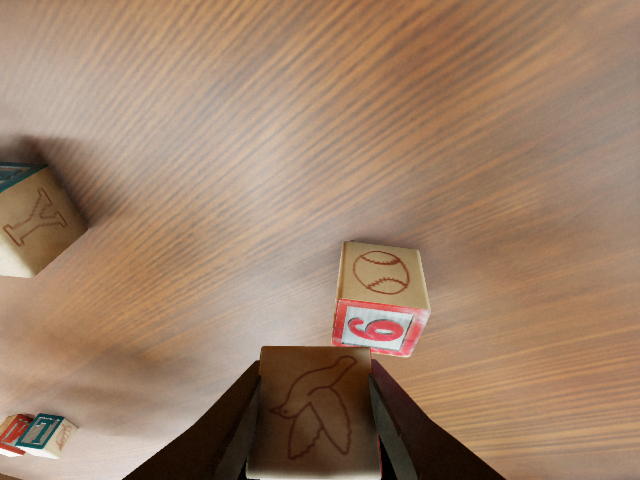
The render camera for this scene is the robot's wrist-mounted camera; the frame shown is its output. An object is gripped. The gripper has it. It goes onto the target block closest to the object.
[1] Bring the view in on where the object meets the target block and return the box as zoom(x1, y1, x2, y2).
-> zoom(130, 110, 500, 480)
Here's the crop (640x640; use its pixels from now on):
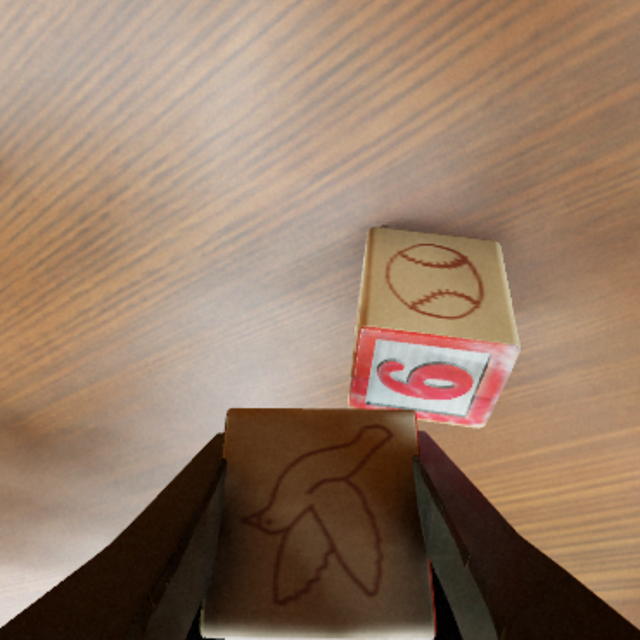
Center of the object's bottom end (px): (322, 432)
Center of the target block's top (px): (426, 382)
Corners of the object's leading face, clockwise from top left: (226, 404), (416, 405), (397, 455), (248, 453)
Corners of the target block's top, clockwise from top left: (358, 325), (525, 346), (484, 430), (346, 411)
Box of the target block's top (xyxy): [346, 325, 525, 430]
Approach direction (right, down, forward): [0.12, -0.64, 0.76]
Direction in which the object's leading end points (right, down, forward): [0.01, -0.79, 0.61]
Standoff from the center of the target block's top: 13.2 mm
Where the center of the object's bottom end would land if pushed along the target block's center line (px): (330, 371)
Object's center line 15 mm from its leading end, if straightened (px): (310, 520)
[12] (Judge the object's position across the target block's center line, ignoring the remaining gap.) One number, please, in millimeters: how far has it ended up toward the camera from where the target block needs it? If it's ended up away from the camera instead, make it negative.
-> +1.0 mm
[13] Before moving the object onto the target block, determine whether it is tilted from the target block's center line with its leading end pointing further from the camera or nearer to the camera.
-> Nearer
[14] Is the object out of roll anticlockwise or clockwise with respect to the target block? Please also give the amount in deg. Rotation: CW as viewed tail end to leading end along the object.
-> 2° anticlockwise
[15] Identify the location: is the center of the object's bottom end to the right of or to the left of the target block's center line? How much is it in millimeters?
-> 19.3 mm left
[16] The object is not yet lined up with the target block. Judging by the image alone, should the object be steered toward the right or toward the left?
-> Toward the right
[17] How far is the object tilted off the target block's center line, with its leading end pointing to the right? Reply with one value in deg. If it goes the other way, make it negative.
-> -6
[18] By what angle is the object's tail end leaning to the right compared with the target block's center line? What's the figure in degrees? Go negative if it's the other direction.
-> 6
